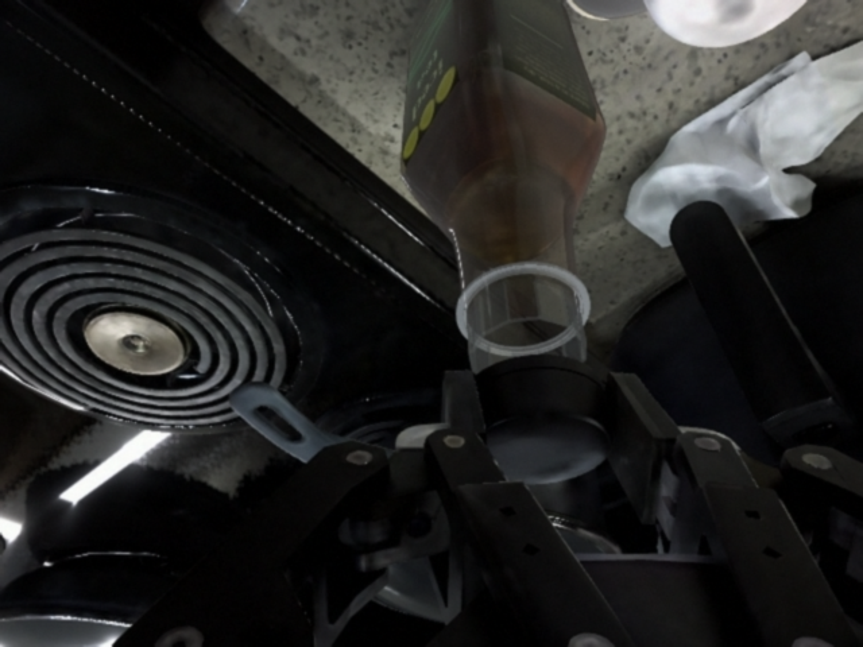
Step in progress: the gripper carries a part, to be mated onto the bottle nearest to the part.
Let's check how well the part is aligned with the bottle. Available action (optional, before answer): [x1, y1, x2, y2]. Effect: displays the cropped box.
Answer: [430, 300, 650, 520]
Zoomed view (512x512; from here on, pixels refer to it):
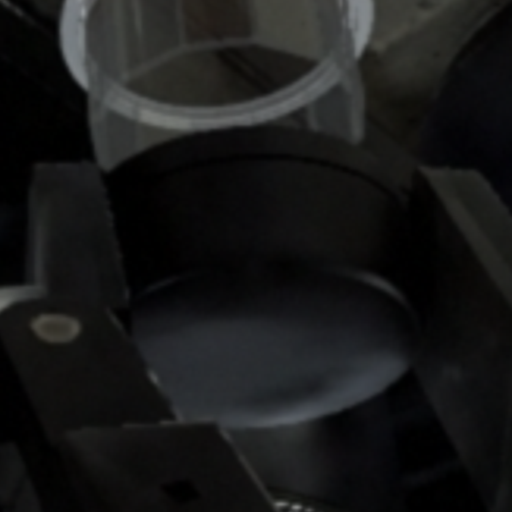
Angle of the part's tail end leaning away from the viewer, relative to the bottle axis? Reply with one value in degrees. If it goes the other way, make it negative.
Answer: 1.5
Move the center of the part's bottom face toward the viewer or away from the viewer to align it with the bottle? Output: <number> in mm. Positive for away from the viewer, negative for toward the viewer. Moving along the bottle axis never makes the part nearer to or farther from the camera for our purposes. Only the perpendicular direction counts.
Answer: -6.6
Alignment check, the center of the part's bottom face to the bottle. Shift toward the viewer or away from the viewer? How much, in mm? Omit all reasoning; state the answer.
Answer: 6.6 mm toward
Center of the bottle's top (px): (226, 129)
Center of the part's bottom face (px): (236, 220)
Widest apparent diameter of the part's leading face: 328 px
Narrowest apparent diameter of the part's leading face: 181 px
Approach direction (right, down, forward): [0.00, -0.74, 0.68]
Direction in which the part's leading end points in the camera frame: [-0.01, -0.75, 0.66]
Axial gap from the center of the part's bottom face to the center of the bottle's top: 8.5 mm
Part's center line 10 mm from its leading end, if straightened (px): (246, 291)
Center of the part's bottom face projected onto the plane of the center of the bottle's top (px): (229, 163)
